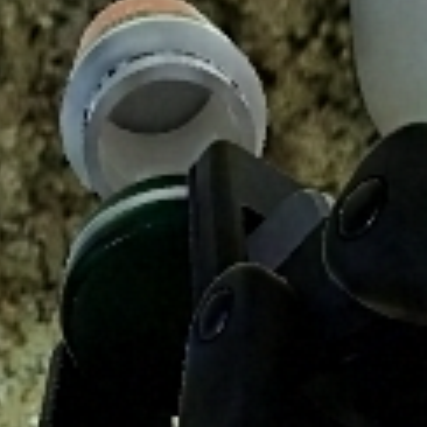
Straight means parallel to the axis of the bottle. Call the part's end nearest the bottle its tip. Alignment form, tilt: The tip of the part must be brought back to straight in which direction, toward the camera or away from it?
The tip must be brought back 9° away from the camera.

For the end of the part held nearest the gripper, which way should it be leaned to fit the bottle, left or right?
right

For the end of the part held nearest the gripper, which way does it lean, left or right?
left

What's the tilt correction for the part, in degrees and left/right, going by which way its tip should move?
7° left

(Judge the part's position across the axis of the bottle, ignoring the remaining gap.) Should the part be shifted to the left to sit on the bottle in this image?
No

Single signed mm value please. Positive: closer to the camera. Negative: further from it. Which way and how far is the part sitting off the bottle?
-10.2

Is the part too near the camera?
No

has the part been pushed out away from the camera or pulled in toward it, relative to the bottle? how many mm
pushed out away from the camera, 10.2 mm
